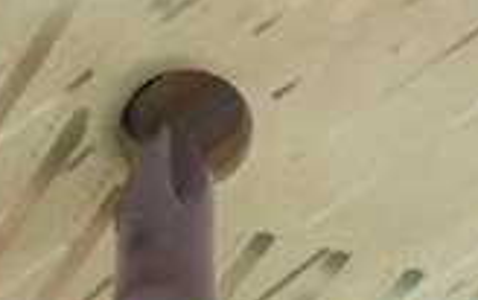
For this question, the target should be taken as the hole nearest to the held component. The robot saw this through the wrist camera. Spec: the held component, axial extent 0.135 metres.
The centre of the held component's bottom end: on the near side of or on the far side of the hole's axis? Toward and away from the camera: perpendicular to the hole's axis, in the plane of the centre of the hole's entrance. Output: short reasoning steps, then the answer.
Leading end at [165, 143], hole at [186, 132]
Gap along the axis ≈ 5.2 mm
Pushed straight in, it lands at [162, 123]
Its miss has a component of 12.5 px to the near side
Scale that way ≈ 8.32 px/mm
Offset = 12.5 / 8.32 = 1.5 mm
Answer: near side
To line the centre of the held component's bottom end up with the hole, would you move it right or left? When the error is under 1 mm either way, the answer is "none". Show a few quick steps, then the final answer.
Leading end at [165, 143], hole at [186, 132]
Gap along the axis ≈ 5.2 mm
Pushed straight in, it lands at [162, 123]
Its miss has a component of 22.1 px left
Scale that way ≈ 9.05 px/mm
Offset = 22.1 / 9.05 = 2.4 mm
Answer: right
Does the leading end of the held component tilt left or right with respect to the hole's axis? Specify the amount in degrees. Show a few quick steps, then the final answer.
Leading end at [165, 143]
20 mm back along its center line: [164, 233]
If it were straight, that would be at [178, 228]
The difference has a component of 14.6 px left
At about 10.38 px/mm, that's 14.6 / 10.38 = 1.4 mm
Its tail end leans asin(1.4 / 20) = 4° that way, so its leading end points right
Answer: right, 4°
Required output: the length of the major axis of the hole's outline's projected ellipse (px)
133 px
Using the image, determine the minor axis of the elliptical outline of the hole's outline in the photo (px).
121 px
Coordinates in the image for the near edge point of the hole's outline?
[176, 70]
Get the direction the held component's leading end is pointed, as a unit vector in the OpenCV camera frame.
[-0.01, -0.52, 0.86]
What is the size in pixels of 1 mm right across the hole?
9.0
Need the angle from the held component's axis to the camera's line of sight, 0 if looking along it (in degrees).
26°
